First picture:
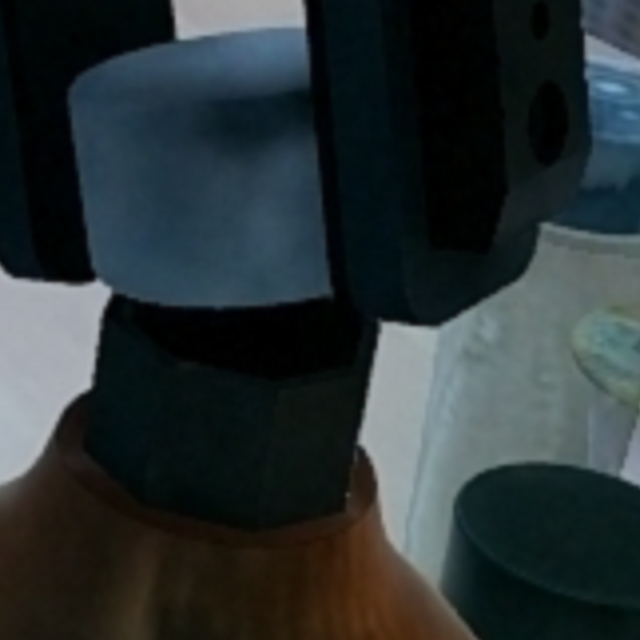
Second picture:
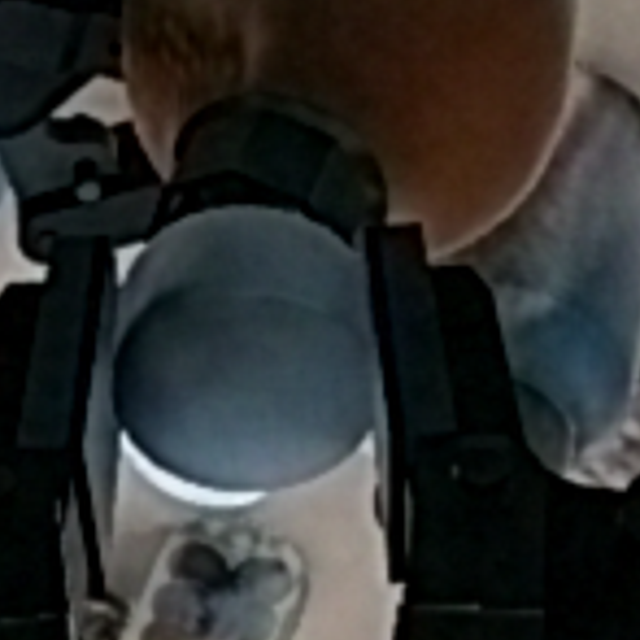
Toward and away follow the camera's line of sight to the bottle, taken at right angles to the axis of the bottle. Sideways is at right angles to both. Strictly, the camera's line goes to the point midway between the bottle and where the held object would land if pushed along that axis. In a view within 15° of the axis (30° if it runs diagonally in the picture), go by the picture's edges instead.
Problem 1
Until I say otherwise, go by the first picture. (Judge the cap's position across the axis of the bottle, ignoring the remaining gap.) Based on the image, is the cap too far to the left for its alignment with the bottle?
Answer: No
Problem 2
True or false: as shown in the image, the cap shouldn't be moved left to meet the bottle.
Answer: False
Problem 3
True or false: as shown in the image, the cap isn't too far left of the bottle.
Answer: True
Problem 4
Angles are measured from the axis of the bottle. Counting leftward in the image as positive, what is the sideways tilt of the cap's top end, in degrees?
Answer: 16°
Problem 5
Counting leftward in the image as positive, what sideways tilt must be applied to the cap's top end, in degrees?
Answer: -16°
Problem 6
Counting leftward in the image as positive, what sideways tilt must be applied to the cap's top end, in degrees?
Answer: -16°
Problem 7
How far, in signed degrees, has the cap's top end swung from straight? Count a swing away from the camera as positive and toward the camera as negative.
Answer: +7°
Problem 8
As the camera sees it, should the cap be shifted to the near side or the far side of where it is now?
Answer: the near side
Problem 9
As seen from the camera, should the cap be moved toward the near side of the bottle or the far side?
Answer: near
